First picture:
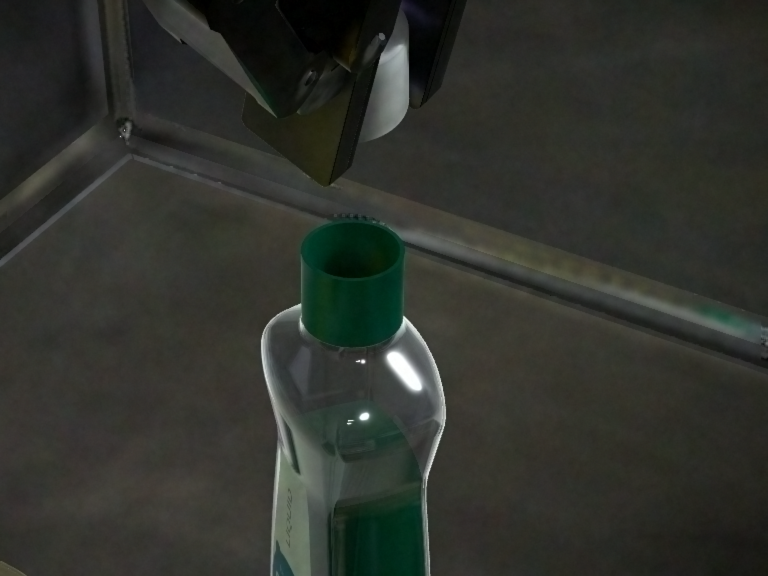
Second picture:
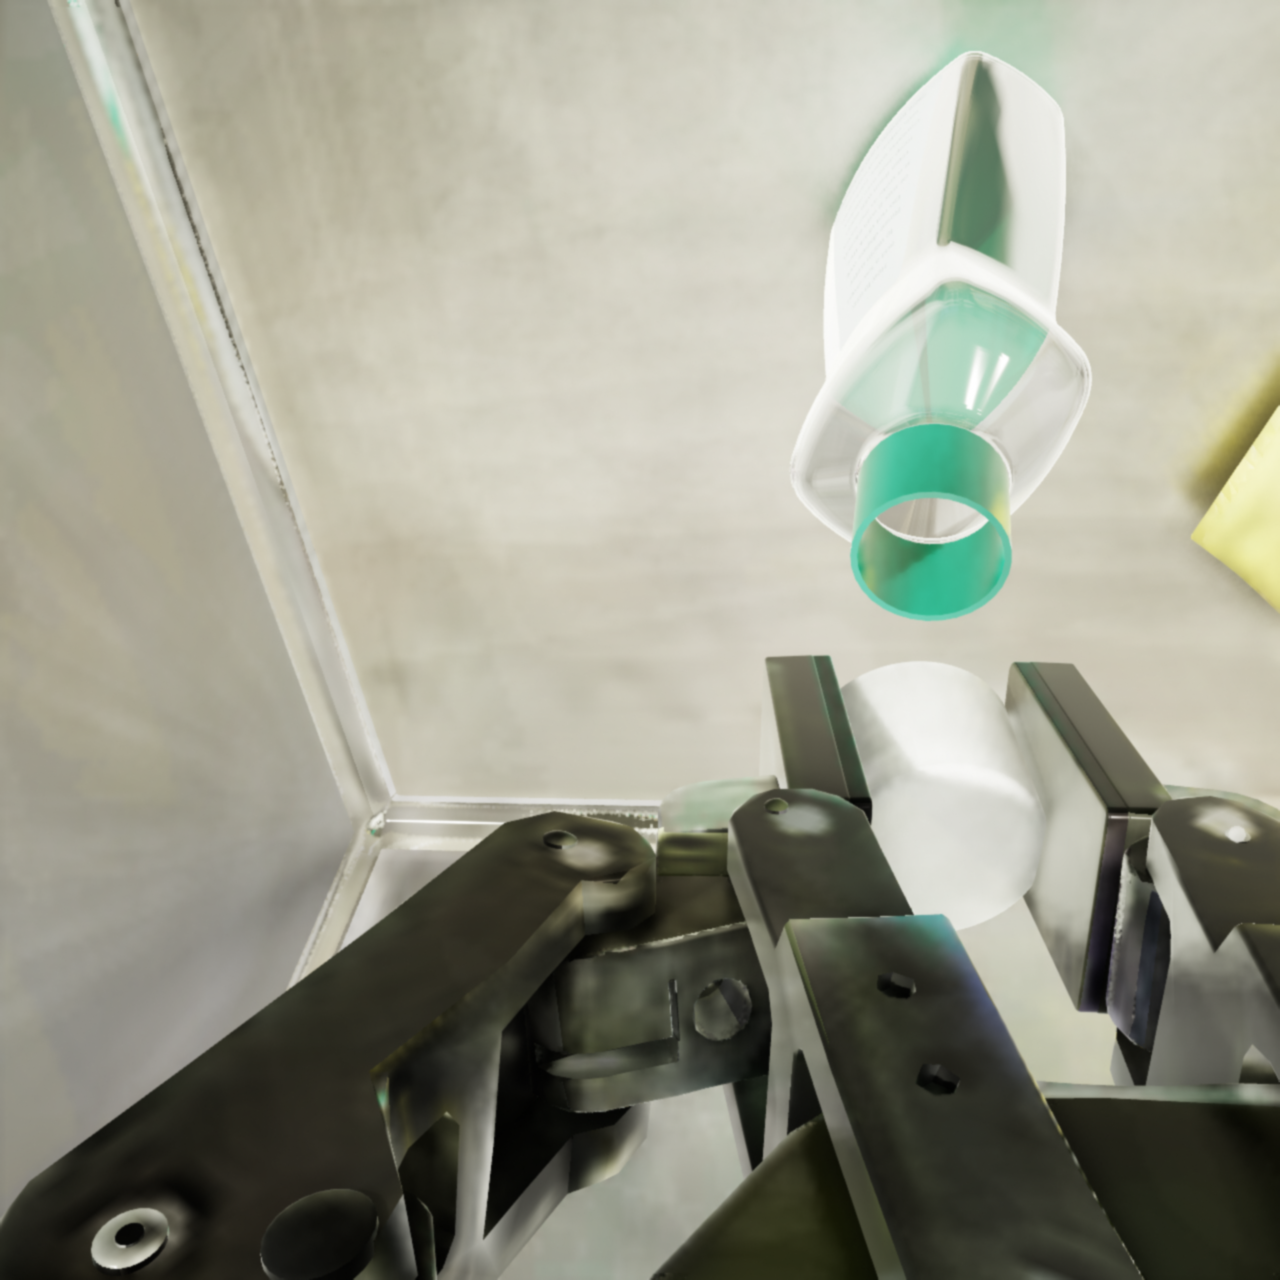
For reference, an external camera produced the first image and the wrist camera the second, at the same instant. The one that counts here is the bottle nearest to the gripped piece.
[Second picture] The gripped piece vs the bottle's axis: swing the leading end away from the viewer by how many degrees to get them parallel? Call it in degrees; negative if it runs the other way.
-6
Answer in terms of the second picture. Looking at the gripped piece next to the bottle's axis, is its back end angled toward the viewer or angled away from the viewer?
Toward
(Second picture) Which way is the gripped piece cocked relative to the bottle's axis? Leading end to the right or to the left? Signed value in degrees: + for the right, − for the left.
-11
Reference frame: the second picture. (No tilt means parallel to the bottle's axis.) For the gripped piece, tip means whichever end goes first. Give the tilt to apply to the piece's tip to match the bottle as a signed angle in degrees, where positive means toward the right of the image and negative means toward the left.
+11°
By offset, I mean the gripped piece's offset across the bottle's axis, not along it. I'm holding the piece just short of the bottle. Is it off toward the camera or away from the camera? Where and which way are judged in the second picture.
It's off away from the camera.
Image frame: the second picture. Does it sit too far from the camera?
Yes.
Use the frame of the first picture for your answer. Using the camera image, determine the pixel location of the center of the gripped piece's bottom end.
(347,100)
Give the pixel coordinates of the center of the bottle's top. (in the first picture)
(352,249)
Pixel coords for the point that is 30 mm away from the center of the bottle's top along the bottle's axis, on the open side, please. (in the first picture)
(354,118)
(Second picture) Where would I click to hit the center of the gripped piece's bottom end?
(908,745)
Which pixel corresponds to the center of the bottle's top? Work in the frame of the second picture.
(930,558)
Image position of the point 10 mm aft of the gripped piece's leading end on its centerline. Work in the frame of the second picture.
(923,801)
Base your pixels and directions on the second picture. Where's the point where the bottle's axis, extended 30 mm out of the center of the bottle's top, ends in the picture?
(924,715)
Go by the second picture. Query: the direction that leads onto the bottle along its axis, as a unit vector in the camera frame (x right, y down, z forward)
[0.17, -0.63, 0.76]
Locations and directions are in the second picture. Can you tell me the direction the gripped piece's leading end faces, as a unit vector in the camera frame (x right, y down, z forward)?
[-0.02, -0.54, 0.84]
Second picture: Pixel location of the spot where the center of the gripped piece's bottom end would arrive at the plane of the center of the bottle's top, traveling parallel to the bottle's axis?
(916,574)
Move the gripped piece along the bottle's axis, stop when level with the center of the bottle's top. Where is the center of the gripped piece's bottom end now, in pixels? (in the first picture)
(346,241)
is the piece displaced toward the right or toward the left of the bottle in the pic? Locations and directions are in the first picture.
toward the left
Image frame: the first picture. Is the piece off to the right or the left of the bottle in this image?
The left
